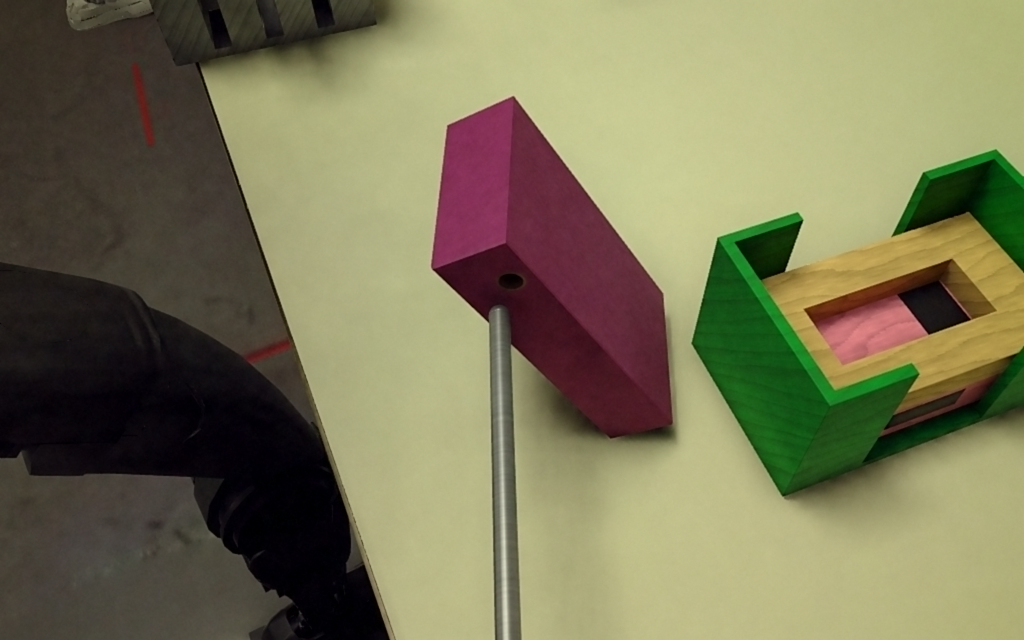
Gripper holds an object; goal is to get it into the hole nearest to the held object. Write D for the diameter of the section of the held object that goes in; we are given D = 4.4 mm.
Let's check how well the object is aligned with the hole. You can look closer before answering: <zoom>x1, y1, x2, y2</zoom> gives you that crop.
<zoom>390, 200, 610, 420</zoom>
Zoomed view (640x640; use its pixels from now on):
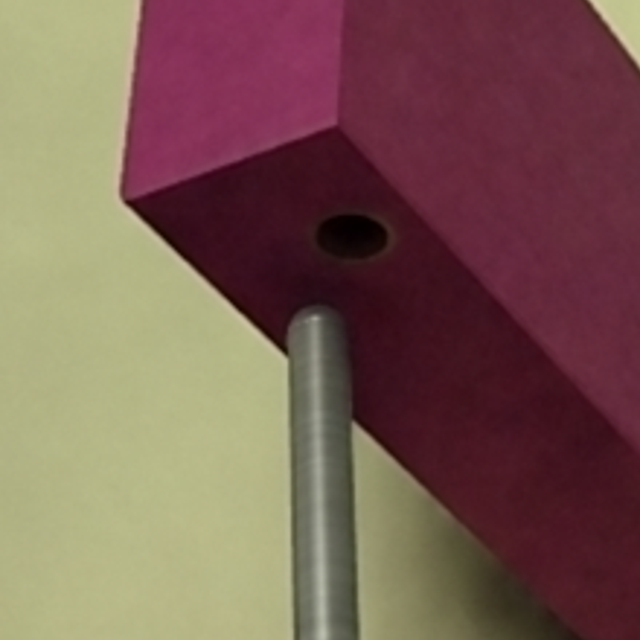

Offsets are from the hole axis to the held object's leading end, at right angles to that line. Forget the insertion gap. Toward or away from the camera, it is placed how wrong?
Too far away from the camera

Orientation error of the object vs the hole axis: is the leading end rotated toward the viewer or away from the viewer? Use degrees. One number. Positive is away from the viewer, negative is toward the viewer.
2

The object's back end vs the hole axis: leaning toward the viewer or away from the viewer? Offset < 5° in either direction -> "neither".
neither

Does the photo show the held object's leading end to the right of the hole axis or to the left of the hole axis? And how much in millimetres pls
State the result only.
Left, 2.1 mm

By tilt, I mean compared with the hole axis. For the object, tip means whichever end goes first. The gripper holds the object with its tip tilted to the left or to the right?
The tip is tilted to the left.

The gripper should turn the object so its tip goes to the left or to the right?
So the tip goes to the right.

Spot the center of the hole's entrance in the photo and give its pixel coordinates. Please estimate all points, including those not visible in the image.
(351, 237)

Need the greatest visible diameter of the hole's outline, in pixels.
73 px

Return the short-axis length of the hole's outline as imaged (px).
44 px

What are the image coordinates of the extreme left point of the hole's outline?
(315, 235)

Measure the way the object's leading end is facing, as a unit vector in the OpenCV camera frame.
[-0.03, -0.79, 0.61]

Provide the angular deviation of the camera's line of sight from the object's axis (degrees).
52°

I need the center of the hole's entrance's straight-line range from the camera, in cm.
18.3 cm

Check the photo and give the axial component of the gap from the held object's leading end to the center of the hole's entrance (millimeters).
1.5 mm

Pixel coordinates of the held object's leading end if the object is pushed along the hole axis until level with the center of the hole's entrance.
(318, 294)
